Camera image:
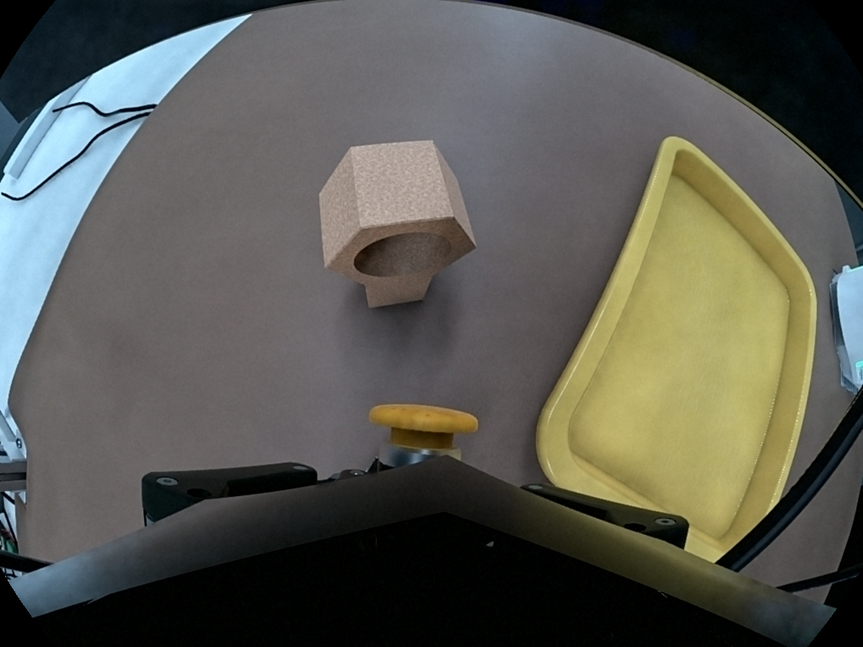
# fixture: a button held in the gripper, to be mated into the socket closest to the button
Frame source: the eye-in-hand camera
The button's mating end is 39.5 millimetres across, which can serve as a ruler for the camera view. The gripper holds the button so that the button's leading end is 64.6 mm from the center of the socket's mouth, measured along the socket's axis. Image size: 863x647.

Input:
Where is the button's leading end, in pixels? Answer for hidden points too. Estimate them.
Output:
(424, 405)
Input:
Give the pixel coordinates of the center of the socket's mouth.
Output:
(402, 257)
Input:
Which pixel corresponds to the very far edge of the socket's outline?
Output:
(405, 274)
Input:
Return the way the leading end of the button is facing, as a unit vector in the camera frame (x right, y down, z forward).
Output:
[0.09, -0.97, 0.22]
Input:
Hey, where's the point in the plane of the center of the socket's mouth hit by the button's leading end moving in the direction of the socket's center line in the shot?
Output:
(394, 244)
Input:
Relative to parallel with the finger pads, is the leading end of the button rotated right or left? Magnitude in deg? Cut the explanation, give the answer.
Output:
0.0°
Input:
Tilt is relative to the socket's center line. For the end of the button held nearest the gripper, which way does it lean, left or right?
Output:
left
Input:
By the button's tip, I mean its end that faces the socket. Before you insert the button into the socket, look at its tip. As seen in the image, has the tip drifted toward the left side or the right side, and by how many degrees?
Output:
The right side, 16.9 degrees
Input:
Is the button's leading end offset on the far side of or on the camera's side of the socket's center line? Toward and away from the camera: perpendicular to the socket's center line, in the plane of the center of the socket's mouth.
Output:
Camera's side
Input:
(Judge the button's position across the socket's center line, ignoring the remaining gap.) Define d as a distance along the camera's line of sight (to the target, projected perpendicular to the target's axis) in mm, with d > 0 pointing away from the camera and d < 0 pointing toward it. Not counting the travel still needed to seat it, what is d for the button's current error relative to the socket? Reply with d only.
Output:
-14
